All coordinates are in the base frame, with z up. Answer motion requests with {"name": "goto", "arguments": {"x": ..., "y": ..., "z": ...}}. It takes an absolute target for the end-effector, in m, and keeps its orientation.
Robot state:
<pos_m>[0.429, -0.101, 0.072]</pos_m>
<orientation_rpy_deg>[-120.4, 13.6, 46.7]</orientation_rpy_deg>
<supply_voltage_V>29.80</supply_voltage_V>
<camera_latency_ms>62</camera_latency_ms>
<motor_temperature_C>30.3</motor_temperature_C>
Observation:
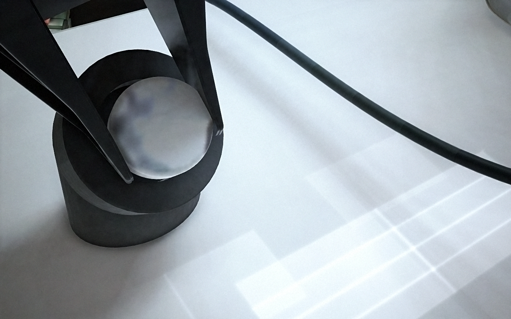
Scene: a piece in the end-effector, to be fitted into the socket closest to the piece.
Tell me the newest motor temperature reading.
30.3 C
